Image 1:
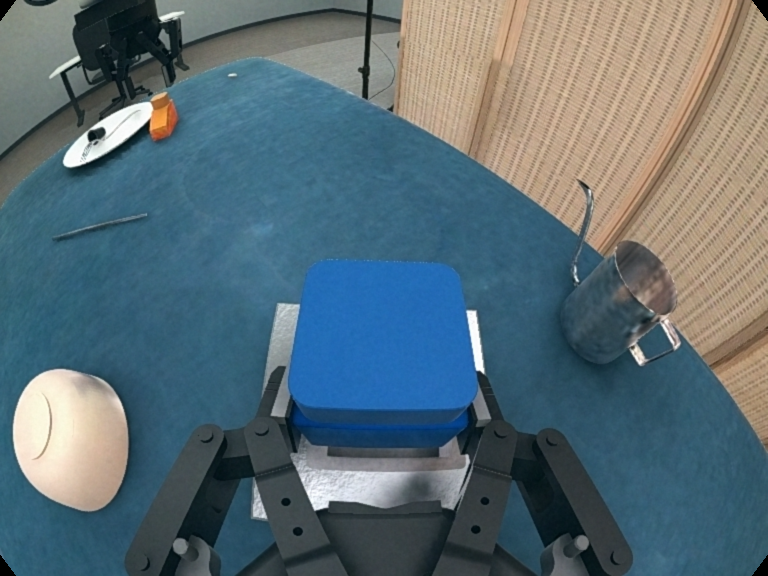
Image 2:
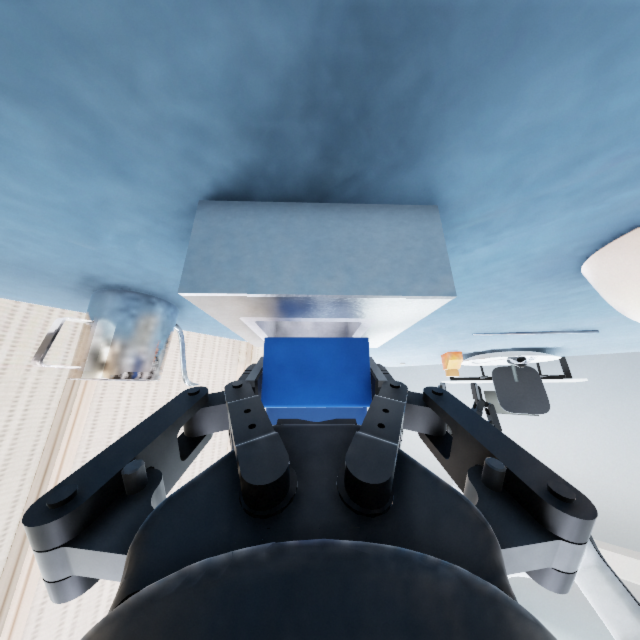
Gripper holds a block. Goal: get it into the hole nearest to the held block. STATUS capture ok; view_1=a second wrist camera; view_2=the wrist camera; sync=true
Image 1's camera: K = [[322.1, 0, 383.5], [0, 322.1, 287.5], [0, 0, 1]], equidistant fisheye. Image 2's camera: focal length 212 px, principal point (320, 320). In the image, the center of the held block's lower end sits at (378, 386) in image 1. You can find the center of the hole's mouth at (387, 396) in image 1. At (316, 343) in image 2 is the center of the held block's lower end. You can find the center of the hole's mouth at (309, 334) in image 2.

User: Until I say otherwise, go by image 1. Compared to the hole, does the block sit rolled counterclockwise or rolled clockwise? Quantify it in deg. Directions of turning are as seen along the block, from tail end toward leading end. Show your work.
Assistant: Across its leading end, its midline runs from (314, 383) to (440, 386)
Matched to the hole, that would run from (314, 383) to (440, 386)
So it's rolled about 0°
Final answer: 0 degrees
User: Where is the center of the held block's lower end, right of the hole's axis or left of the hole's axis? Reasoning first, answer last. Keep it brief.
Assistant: Leading end at (378, 386), hole at (387, 396)
Gap along the axis ≈ 5.5 mm
Pushed straight in, it lands at (377, 388)
Its miss has a component of 9.9 px left
Scale that way ≈ 1.97 px/mm
Offset = 9.9 / 1.97 = 5.0 mm
Final answer: Left
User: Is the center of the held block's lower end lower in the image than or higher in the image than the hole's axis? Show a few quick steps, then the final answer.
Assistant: Leading end at (378, 386), hole at (387, 396)
Gap along the axis ≈ 5.5 mm
Pushed straight in, it lands at (377, 388)
Its miss has a component of 7.0 px up in the image
Scale that way ≈ 1.87 px/mm
Offset = 7.0 / 1.87 = 3.7 mm
Final answer: Higher
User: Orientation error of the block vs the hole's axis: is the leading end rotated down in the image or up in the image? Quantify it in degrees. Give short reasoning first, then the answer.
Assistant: Leading end at (378, 386)
50 mm back along its center line: (383, 336)
If it were straight, that would be at (384, 347)
The difference has a component of 11.8 px up in the image
At about 2.56 px/mm, that's 11.8 / 2.56 = 4.6 mm
Its tail end leans asin(4.6 / 50) = 5° that way, so its leading end points down in the image
Final answer: Down, 5 degrees
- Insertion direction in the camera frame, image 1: [-0.06, 0.55, 0.84]
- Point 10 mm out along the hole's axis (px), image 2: (309, 348)
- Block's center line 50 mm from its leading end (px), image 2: (316, 415)
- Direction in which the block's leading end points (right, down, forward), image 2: [0.00, -0.98, 0.22]
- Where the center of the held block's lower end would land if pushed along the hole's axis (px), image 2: (316, 335)
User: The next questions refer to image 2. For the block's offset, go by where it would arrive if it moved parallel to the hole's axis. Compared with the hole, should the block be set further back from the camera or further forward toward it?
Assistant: Further forward
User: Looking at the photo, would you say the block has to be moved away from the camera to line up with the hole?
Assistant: No
